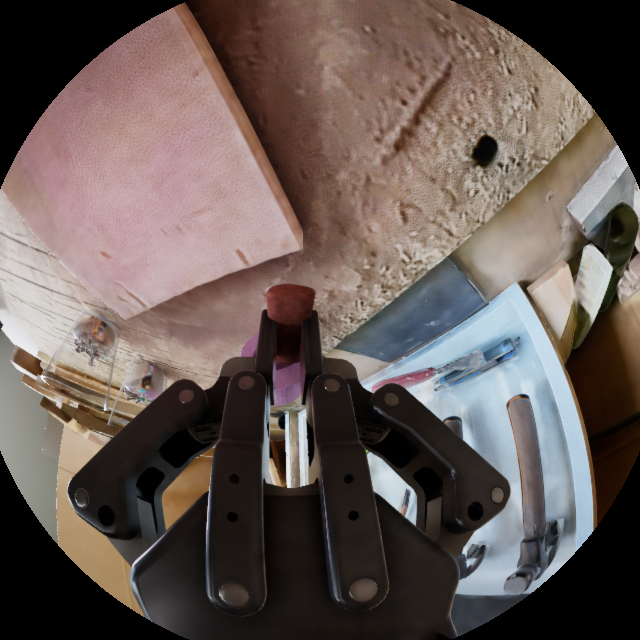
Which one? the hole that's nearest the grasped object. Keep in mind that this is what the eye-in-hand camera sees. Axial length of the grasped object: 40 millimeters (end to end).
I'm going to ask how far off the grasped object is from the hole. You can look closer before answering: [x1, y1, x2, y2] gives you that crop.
[210, 270, 370, 430]
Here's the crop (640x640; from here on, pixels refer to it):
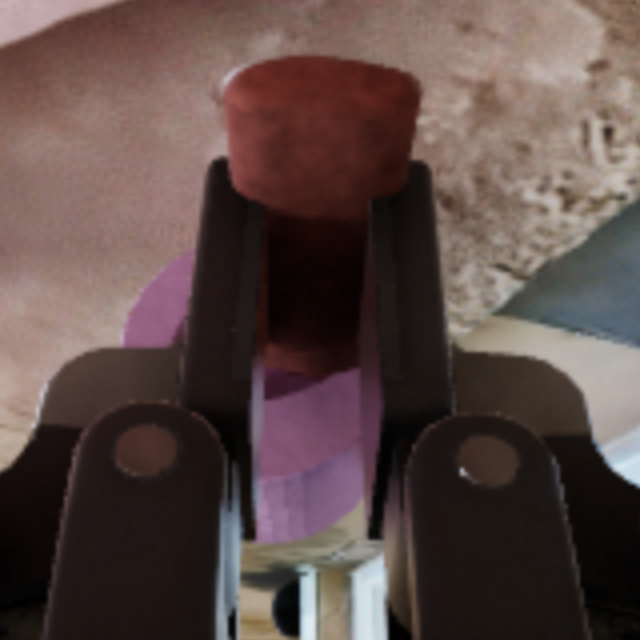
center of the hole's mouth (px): (256, 348)
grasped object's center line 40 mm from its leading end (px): (323, 80)
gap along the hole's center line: 9.1 mm
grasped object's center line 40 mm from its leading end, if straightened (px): (309, 140)
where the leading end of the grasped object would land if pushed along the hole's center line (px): (313, 374)

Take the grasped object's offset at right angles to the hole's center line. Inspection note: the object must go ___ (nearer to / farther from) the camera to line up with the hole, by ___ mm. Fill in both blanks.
Farther from, 4.6 mm

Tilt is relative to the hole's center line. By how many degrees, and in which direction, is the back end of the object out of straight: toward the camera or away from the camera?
12°, away from the camera

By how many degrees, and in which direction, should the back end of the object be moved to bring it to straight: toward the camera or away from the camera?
12°, toward the camera

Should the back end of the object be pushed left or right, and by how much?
Left, 3°

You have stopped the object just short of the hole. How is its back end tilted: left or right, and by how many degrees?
Right, 3°
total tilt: 12 degrees
